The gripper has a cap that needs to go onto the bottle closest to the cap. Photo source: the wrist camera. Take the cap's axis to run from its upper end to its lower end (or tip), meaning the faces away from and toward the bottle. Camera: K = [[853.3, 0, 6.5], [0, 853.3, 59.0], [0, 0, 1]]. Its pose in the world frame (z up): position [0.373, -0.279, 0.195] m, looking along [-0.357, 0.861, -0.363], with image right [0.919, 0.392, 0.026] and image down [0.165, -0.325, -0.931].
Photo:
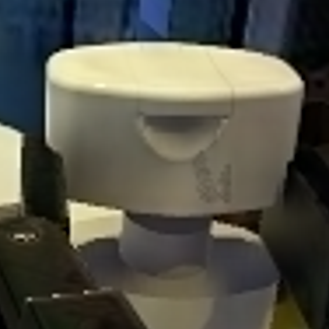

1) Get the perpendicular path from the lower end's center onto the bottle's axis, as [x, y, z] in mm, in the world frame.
[0.8, 4.4, 0.0]
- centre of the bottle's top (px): [167, 209]
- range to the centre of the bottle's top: 17.8 cm
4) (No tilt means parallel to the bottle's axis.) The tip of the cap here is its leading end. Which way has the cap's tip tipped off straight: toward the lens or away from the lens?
Toward the lens, by 2.9°.
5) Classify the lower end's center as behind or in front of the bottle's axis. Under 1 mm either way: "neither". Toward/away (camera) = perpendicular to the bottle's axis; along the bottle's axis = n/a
in front
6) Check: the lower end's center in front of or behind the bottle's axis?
in front
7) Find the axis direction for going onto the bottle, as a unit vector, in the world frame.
[0.00, 0.00, -1.00]
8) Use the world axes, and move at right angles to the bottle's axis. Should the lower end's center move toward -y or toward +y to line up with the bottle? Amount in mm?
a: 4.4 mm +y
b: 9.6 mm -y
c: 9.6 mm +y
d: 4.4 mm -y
a
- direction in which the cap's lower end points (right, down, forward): [-0.02, 0.95, 0.31]
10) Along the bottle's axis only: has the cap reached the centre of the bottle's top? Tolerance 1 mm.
no
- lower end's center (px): [163, 178]
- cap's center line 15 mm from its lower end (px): [169, 106]
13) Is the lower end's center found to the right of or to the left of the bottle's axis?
left
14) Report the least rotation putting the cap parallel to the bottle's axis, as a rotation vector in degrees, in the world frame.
[3, 2, 0]
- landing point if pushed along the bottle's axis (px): [159, 219]
